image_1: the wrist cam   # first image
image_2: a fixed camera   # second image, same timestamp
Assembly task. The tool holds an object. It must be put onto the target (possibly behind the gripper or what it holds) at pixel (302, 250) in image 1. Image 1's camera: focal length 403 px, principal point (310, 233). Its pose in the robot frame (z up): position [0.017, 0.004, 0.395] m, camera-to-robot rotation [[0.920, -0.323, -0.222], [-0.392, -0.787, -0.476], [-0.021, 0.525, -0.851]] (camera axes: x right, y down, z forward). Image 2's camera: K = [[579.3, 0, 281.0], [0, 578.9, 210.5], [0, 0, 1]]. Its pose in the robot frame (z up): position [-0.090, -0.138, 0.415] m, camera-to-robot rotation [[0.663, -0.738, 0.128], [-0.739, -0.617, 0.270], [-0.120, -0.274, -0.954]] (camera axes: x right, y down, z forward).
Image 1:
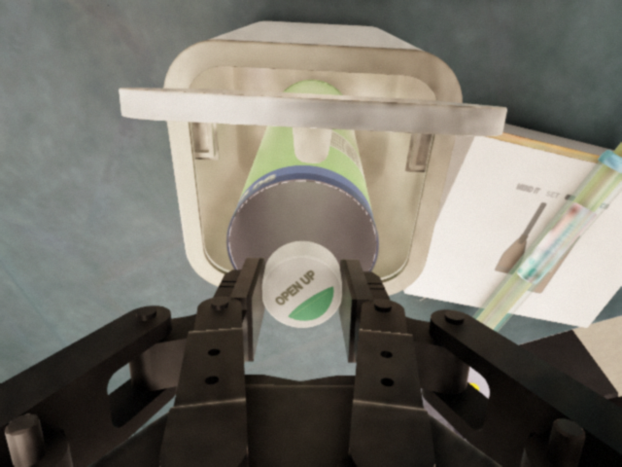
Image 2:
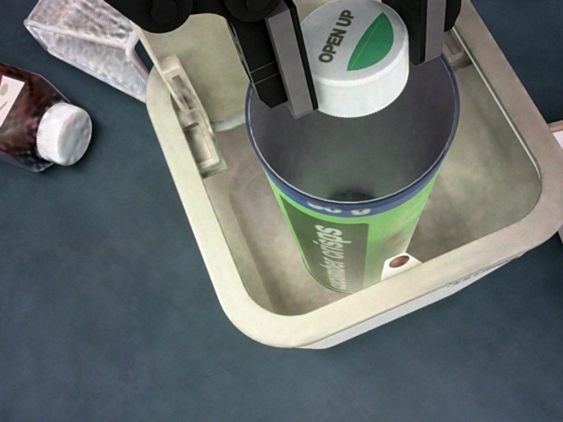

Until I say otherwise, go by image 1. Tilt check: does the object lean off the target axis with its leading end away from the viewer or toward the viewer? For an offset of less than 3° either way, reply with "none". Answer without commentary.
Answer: Away
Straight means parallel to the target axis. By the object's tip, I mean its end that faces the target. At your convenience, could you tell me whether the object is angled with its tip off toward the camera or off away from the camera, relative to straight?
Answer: Away
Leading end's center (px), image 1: (302, 276)
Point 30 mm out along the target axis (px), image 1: (299, 295)
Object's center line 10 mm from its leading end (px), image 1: (302, 288)
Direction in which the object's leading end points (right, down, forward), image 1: [-0.01, -0.34, 0.94]
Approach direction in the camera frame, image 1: [0.02, -0.52, 0.85]
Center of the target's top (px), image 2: (349, 102)
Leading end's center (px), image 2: (352, 73)
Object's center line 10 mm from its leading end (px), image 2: (350, 48)
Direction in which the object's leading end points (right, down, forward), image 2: [0.18, 0.45, 0.87]
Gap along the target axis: 18 mm
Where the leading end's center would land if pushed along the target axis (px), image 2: (352, 102)
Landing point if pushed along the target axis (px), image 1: (304, 251)
